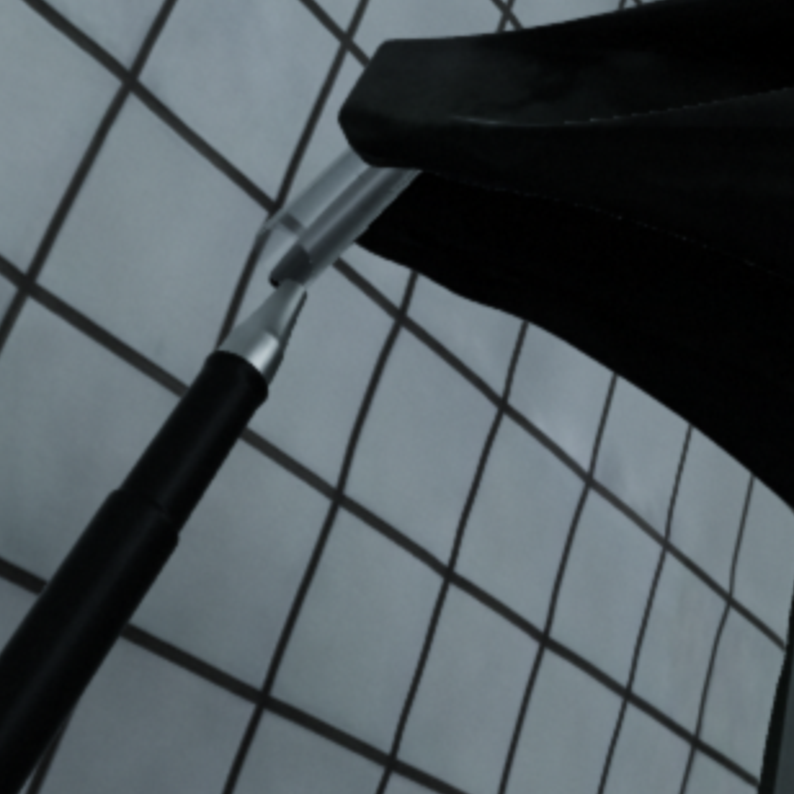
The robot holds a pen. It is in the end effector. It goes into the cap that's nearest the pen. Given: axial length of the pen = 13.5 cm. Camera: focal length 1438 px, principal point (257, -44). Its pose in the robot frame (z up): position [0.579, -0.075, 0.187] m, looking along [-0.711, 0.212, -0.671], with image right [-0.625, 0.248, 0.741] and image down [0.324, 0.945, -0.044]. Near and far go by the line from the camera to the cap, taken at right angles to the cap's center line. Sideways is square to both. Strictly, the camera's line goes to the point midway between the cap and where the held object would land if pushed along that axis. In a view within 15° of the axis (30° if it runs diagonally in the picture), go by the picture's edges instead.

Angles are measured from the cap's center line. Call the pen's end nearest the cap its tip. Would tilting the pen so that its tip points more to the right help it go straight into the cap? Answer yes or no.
yes
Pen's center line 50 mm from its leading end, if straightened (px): (20, 571)
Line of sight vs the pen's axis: 54 degrees
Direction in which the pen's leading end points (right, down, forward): [0.47, -0.52, 0.71]
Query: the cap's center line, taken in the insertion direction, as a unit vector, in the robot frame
[-0.99, -0.11, -0.01]
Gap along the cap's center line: 3 mm
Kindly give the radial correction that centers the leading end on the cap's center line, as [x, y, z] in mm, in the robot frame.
[0.2, -1.7, -3.9]
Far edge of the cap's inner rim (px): (269, 273)
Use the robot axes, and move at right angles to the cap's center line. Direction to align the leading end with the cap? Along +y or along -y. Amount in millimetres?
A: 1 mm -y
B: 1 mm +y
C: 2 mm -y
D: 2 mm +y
C
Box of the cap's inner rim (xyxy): [256, 229, 312, 288]
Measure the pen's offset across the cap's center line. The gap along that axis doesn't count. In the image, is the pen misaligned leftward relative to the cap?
No
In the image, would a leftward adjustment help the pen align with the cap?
Yes
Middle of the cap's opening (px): (283, 258)
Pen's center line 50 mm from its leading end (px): (74, 622)
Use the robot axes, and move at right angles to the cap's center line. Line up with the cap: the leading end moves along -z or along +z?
-z
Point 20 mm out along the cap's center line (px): (188, 353)
